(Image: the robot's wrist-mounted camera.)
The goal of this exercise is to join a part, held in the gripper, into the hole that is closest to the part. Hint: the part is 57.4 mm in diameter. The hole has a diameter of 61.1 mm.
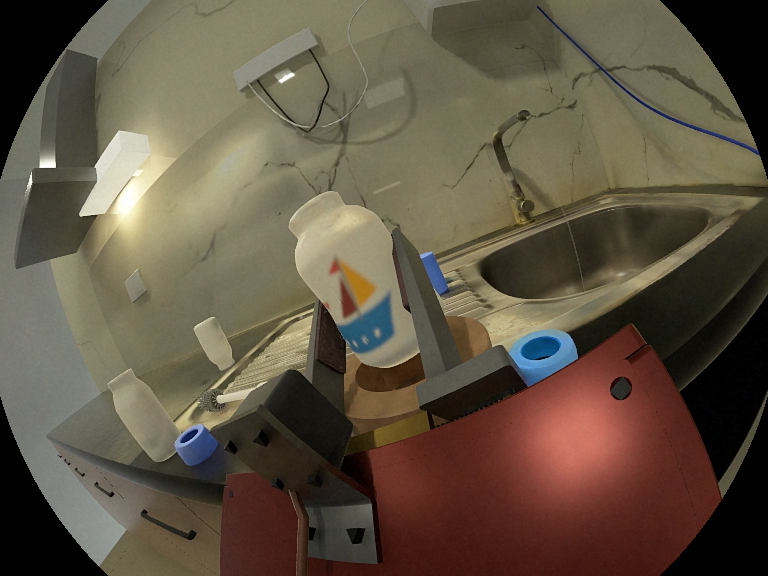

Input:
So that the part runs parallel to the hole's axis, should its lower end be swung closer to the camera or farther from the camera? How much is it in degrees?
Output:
5 deg farther

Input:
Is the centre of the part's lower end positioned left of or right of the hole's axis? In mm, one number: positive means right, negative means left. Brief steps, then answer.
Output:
Lower end at (411, 343), hole at (404, 357)
Gap along the axis ≈ 4.4 mm
Pushed straight in, it lands at (414, 349)
Its miss has a component of 12.3 px right
Scale that way ≈ 1.75 px/mm
Offset = 12.3 / 1.75 = 7.0 mm
So: +7.0

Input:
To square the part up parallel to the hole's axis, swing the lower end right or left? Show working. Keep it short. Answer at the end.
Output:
Lower end at (411, 343)
50 mm back along its center line: (358, 273)
If it were straight, that would be at (377, 263)
The difference has a component of 20.7 px left
At about 1.86 px/mm, that's 20.7 / 1.86 = 11.1 mm
Its rear end leans asin(11.1 / 50) = 13° that way, so its lower end points right
So: left

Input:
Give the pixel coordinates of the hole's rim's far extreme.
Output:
(396, 338)

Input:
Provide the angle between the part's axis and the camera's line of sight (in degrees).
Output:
71

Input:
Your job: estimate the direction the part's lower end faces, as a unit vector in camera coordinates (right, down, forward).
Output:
[0.59, 0.80, 0.12]
